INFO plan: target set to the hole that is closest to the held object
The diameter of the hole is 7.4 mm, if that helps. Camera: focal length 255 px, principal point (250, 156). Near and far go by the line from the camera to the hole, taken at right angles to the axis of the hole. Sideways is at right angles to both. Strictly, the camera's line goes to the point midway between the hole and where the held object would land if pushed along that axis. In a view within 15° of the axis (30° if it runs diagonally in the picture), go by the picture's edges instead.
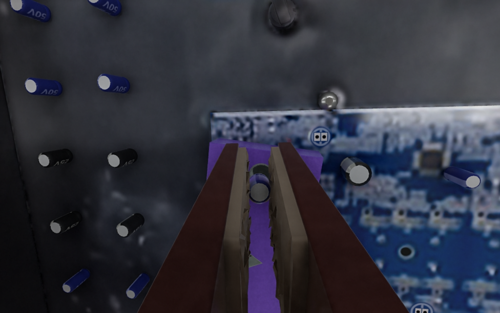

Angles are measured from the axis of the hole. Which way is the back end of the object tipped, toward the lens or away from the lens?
Toward the lens
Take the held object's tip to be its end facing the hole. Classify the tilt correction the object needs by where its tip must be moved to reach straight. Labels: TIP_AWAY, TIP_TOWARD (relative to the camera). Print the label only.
TIP_TOWARD
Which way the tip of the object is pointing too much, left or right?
It points too much to the left.
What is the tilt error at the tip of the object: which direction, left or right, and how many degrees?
Left, 5°
